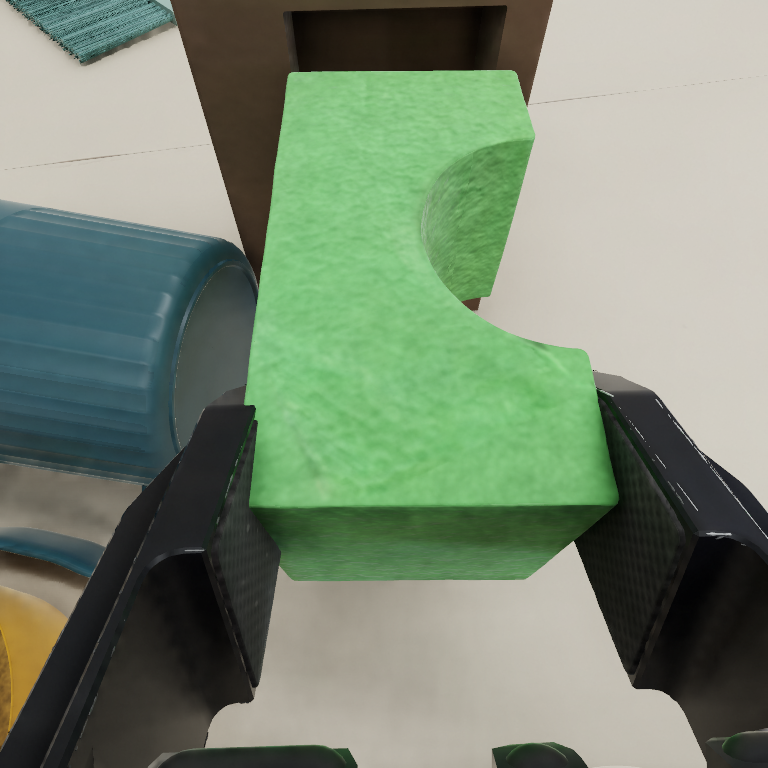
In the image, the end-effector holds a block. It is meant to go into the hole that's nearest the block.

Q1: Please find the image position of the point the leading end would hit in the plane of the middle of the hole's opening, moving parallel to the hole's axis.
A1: (393, 123)

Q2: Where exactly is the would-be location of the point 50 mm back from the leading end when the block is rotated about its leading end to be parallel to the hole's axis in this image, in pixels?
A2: (419, 317)

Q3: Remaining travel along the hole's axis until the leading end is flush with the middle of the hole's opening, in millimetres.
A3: 18 mm

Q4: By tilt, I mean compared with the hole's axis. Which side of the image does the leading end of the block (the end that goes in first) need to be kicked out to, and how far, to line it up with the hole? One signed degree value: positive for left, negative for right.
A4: 3°

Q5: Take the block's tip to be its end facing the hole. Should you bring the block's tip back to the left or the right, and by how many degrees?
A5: The left, 3°

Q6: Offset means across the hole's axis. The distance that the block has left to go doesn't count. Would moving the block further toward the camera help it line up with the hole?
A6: Yes

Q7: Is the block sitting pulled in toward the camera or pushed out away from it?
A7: Pushed out away from the camera, 3 mm.

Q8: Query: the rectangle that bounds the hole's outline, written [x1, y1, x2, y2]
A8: [282, 5, 507, 191]

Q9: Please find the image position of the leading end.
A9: (399, 165)

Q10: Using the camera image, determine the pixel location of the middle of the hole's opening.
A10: (393, 111)

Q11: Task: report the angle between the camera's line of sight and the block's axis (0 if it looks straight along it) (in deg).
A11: 37°

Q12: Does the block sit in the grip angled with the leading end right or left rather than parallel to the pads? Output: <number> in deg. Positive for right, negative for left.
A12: 1

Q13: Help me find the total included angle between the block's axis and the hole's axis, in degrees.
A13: 3°
